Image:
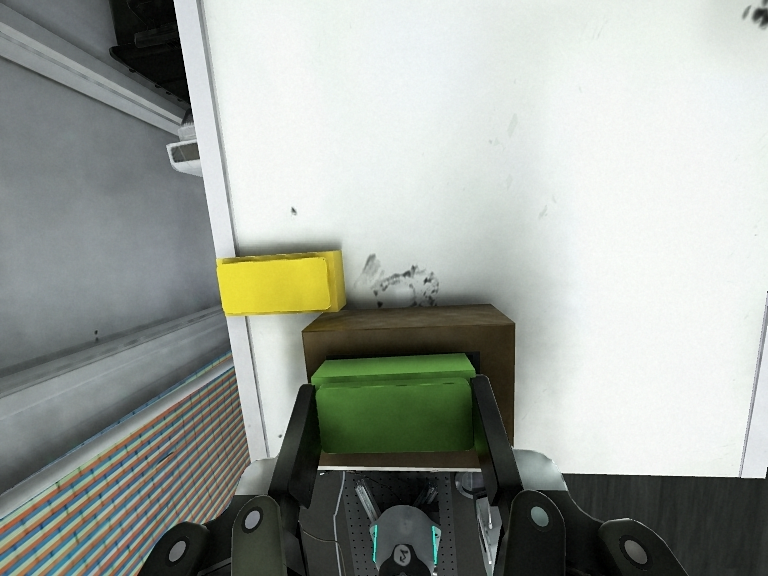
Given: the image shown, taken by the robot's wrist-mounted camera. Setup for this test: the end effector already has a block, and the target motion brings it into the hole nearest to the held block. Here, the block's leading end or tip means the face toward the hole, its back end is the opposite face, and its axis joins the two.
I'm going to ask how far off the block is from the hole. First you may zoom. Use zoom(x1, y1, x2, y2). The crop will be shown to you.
zoom(320, 250, 570, 500)
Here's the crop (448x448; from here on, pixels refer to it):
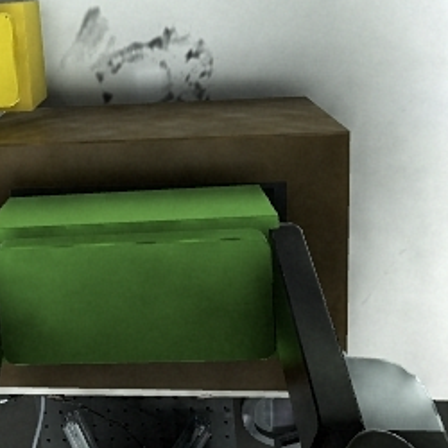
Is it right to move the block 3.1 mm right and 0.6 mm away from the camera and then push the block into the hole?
Not yet. Swing the block's back end 5° away from the camera, pivoting on its leading end. Then make that move, and push it straight in.
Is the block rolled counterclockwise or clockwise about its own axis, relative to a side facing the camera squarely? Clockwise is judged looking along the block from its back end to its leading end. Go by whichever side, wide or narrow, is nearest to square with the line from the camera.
Counterclockwise
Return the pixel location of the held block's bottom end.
[136, 251]
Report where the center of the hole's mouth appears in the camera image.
[148, 249]
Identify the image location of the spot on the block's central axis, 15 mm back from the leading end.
[133, 281]
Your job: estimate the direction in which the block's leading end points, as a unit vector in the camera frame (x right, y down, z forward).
[0.08, -0.09, 0.99]
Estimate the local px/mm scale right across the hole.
3.8
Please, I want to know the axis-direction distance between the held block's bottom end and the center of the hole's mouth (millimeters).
2.4
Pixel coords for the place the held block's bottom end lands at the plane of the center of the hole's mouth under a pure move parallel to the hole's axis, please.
[136, 246]
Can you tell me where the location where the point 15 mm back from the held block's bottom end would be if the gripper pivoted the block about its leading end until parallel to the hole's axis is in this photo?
[133, 286]
